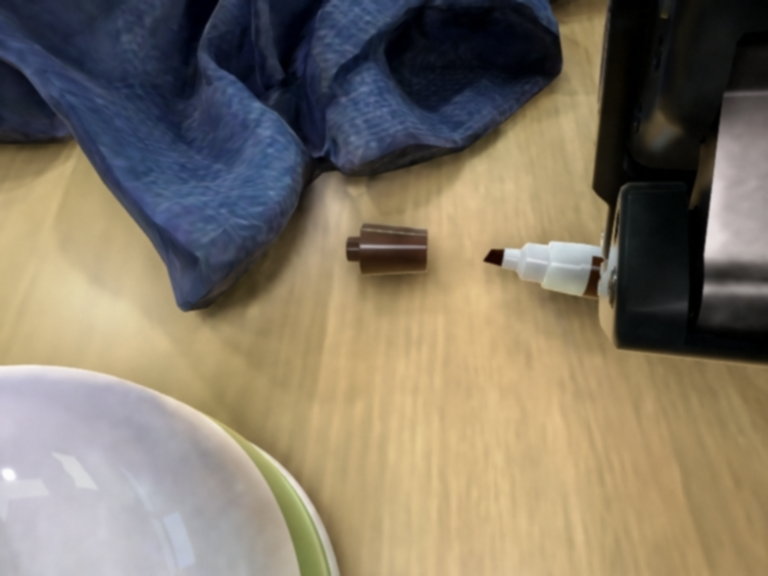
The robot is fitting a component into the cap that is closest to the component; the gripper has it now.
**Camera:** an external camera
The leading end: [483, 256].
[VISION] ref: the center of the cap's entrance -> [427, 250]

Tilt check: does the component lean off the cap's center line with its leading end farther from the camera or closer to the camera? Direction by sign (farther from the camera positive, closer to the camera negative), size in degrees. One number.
6.8
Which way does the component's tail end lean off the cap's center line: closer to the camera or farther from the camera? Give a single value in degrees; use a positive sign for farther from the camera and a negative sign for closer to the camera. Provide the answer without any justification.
-6.8
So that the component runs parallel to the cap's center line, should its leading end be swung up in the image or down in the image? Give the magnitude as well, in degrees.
Down, 7.9°
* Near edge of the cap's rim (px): [427, 250]
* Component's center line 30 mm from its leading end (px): [575, 270]
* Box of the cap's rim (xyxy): [426, 230, 427, 269]
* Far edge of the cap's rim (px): [427, 250]
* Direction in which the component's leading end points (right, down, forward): [-0.97, -0.17, 0.19]
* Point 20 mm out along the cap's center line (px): [484, 251]
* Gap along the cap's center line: 19.5 mm
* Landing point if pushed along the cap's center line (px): [426, 255]
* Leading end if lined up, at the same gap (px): [482, 251]
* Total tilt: 10.4°
